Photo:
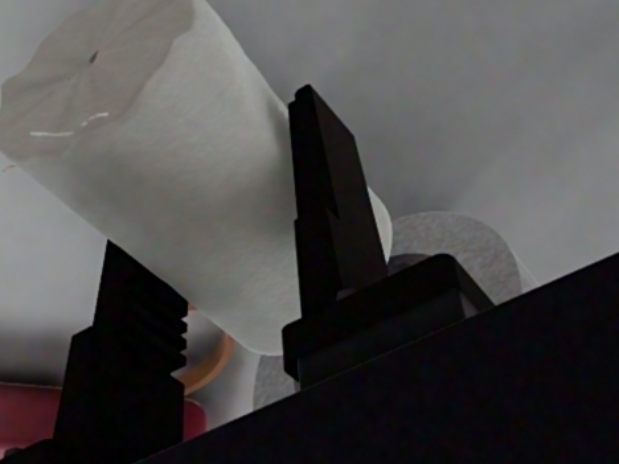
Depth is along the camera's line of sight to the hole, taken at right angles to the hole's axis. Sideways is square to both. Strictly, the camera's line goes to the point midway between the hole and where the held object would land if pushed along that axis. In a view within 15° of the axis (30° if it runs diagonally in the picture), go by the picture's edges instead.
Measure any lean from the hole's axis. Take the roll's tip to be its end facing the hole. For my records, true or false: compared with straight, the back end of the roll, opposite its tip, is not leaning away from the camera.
True
